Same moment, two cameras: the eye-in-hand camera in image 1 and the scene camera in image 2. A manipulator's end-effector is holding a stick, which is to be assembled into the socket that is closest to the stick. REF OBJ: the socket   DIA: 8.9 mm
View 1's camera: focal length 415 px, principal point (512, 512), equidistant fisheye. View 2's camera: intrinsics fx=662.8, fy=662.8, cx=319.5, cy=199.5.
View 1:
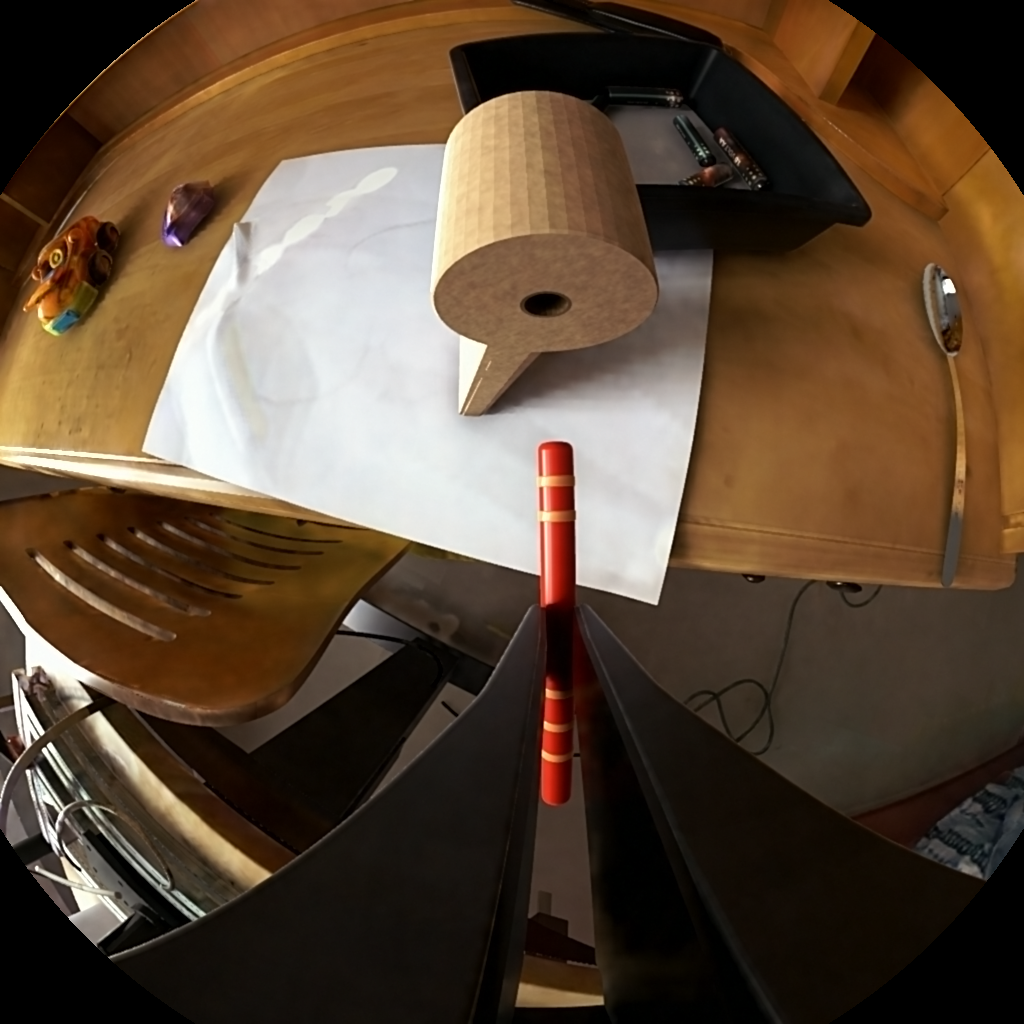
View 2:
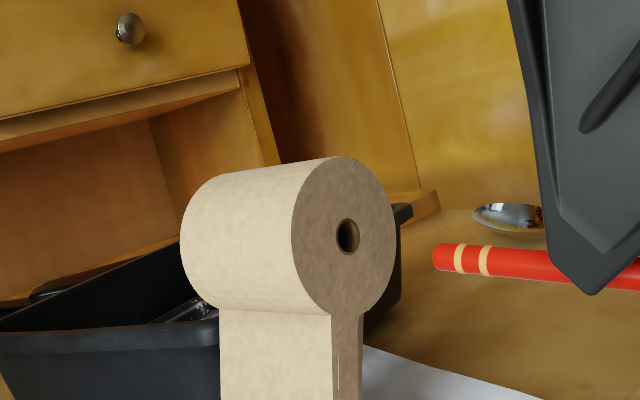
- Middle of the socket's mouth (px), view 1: (545, 305)
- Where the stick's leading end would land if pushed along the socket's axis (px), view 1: (549, 320)
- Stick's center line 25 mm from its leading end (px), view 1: (558, 566)
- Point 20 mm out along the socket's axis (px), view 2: (405, 234)
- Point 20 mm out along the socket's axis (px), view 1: (550, 394)
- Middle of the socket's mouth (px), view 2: (348, 236)
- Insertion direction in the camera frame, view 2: [-0.73, 0.07, 0.68]
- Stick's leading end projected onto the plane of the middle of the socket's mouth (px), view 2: (354, 257)

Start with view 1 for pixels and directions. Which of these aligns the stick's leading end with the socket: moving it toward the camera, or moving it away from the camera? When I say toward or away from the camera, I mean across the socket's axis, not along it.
Toward
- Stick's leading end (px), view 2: (437, 256)
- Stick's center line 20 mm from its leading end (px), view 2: (510, 262)

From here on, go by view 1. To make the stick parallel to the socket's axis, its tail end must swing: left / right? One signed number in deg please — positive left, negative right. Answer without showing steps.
0

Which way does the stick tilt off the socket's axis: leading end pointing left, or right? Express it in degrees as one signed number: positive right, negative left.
0

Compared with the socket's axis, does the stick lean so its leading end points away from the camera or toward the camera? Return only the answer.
Toward

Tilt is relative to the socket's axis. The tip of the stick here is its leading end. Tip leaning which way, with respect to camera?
Toward the camera.
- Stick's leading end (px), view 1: (555, 442)

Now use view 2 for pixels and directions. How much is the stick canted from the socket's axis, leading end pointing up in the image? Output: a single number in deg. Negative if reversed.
5

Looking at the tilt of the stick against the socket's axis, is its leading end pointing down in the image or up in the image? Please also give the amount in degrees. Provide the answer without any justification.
5° up

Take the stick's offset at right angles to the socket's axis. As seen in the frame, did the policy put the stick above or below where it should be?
Below

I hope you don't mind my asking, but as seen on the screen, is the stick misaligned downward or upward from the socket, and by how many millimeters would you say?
Downward, 6 mm
